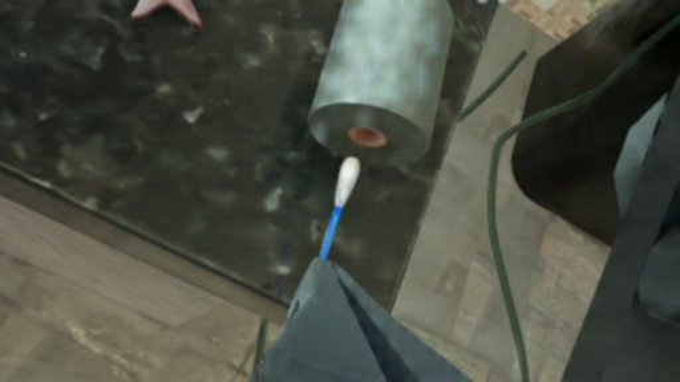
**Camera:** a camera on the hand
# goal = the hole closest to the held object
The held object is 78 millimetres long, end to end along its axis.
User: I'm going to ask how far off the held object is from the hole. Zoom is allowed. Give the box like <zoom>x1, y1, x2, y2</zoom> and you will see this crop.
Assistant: <zoom>290, 60, 440, 210</zoom>
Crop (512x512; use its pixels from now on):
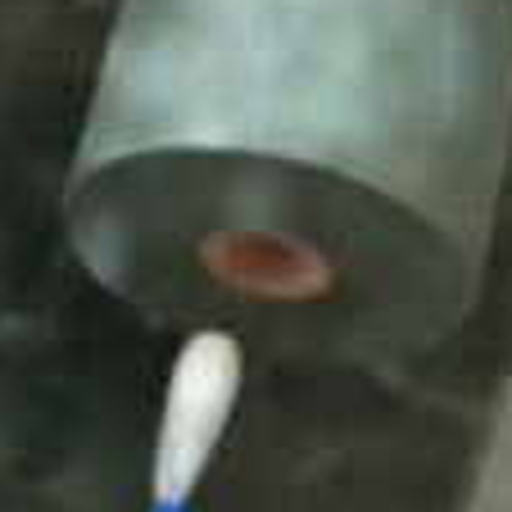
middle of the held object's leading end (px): [219, 335]
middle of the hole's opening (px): [265, 265]
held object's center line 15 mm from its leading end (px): [171, 488]
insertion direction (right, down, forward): [0.24, -0.90, 0.37]
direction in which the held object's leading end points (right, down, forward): [0.29, -0.93, 0.22]
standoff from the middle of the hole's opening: 0.6 cm
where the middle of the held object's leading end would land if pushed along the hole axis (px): [233, 279]
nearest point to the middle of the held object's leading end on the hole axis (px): [251, 322]
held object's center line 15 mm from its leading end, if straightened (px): [181, 483]

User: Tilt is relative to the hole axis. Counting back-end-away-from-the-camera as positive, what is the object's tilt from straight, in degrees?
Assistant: 9 degrees

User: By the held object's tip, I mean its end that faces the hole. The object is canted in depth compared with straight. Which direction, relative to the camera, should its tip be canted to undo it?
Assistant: Away from the camera

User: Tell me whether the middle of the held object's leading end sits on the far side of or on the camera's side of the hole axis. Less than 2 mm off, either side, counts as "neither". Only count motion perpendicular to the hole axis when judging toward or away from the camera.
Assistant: far side

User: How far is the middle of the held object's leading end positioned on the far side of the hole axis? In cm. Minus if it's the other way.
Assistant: 0.4

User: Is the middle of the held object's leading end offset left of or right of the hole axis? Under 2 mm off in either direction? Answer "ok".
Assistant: left

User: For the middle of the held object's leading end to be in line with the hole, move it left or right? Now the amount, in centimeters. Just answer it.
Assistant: right, 0.2 cm
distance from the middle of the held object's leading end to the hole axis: 0.5 cm
